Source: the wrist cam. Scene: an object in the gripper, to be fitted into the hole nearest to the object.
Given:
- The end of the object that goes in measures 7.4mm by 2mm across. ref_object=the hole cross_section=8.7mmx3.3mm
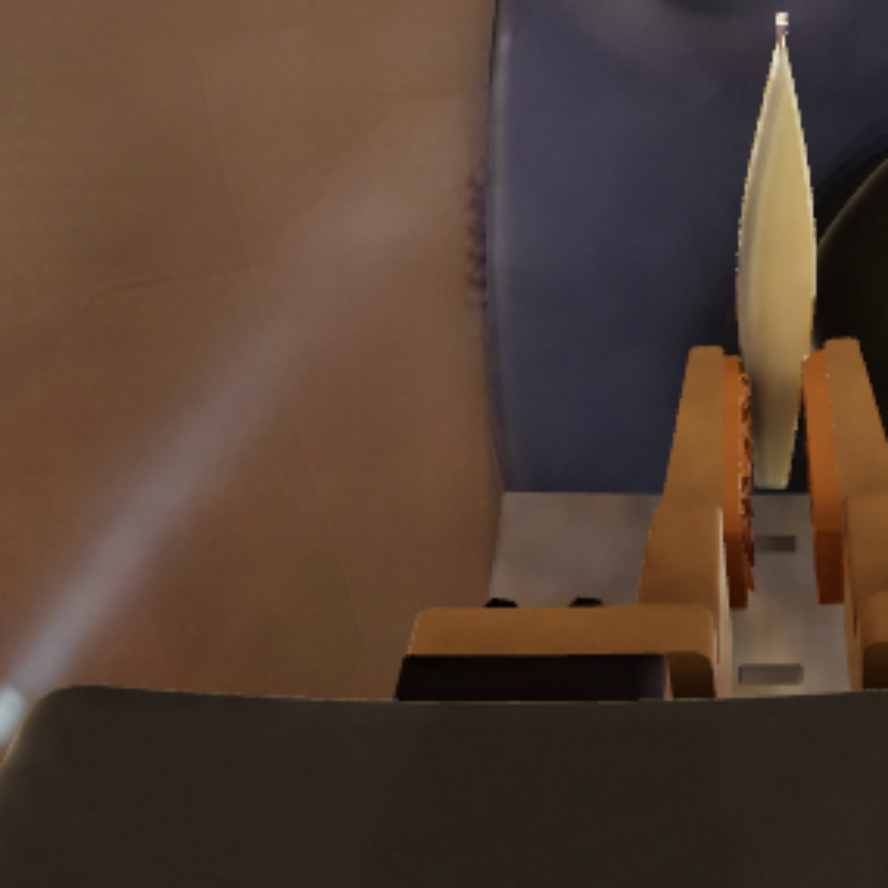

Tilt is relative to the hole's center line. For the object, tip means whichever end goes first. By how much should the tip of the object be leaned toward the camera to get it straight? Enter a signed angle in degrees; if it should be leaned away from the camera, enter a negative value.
-8°
